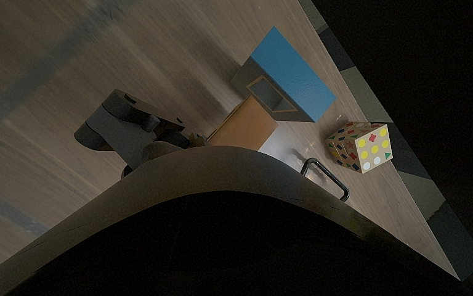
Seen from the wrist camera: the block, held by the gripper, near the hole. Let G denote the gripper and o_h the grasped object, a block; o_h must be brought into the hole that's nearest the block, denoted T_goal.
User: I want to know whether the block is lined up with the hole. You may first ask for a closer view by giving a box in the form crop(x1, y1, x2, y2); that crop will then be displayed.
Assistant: crop(220, 60, 320, 160)
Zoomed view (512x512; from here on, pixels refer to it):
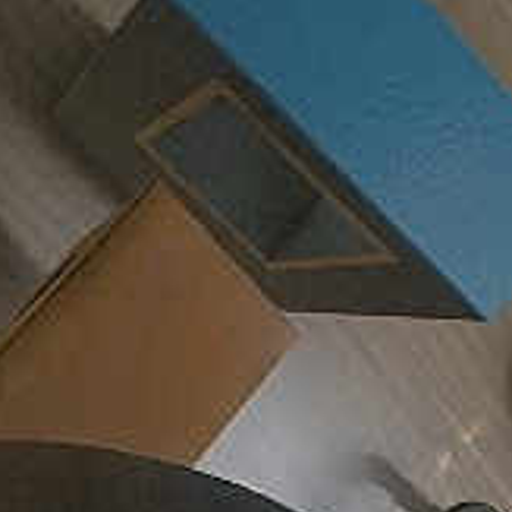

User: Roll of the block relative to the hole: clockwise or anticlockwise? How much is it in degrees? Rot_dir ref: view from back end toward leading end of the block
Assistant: Anticlockwise, 2 degrees

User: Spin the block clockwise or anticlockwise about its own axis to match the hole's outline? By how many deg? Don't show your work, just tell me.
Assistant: Clockwise, 2 degrees

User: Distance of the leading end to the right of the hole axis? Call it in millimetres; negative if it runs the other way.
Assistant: 0.3

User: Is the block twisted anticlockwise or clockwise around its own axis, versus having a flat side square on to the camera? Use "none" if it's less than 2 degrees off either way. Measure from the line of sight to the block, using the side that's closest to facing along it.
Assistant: Clockwise

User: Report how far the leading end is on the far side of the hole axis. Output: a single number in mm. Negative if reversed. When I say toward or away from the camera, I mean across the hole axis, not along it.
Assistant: -0.6

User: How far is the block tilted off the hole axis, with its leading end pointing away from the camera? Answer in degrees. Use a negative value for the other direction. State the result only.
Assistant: 13

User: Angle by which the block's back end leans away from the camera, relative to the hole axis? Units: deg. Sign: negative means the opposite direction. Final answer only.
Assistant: -13

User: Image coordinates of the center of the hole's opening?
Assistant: [249, 192]

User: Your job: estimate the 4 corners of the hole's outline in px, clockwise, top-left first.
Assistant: [144, 143], [221, 92], [380, 252], [269, 262]

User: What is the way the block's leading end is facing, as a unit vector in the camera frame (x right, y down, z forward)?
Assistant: [0.64, -0.74, 0.20]

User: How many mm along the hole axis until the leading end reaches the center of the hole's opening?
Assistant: 24.1 mm

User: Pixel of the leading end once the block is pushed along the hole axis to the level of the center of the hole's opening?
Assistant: [251, 192]

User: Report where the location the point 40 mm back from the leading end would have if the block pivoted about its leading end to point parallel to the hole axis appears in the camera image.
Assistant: [61, 429]

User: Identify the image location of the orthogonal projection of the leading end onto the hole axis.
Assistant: [178, 281]
